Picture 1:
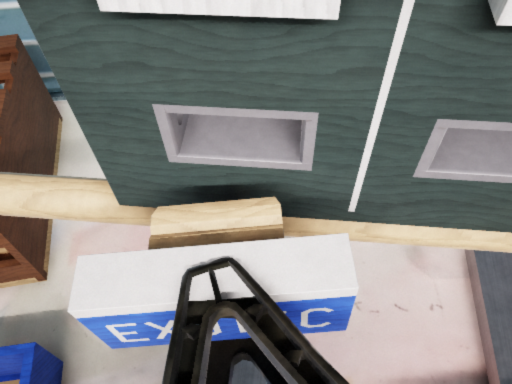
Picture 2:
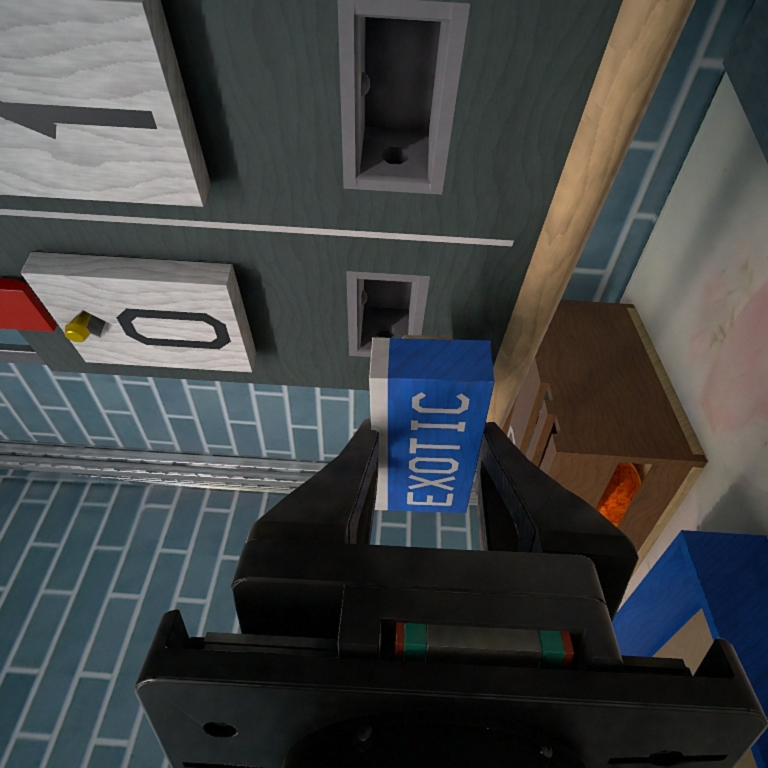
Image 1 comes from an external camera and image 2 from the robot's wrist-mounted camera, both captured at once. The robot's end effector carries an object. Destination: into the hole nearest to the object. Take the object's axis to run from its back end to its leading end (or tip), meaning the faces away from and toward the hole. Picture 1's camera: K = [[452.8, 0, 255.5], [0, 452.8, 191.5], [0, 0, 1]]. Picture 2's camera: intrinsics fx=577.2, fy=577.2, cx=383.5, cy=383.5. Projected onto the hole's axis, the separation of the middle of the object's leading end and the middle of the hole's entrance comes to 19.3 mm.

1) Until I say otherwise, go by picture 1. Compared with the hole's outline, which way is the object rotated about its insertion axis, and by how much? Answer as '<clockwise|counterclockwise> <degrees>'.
counterclockwise 3
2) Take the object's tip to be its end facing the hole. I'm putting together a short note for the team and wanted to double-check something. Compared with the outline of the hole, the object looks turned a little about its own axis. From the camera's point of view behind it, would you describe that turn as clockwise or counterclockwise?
Counterclockwise
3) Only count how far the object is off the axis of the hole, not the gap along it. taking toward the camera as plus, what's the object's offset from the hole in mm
-15.8 mm
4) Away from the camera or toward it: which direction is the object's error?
Away from the camera.
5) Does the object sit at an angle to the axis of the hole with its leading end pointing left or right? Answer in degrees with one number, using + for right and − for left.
-9
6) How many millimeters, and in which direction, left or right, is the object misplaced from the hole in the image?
1.7 mm, left
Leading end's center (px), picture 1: (219,213)
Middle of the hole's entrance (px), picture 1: (237,139)
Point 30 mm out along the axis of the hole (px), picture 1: (224,218)
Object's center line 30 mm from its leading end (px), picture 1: (220,301)
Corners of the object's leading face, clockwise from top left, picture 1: (155,205), (276,194), (278,221), (167,231)
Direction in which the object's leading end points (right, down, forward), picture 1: [-0.06, -0.82, 0.57]
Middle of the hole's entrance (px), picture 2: (385,319)
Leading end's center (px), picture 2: (424,372)
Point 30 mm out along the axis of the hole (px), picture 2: (381,388)
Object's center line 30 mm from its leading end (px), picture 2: (425,440)
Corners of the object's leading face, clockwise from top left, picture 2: (403,333), (451,334), (443,405), (401,404)
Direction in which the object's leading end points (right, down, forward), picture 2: [0.04, -0.76, 0.65]
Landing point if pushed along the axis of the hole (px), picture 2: (425,329)
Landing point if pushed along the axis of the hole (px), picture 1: (227,167)
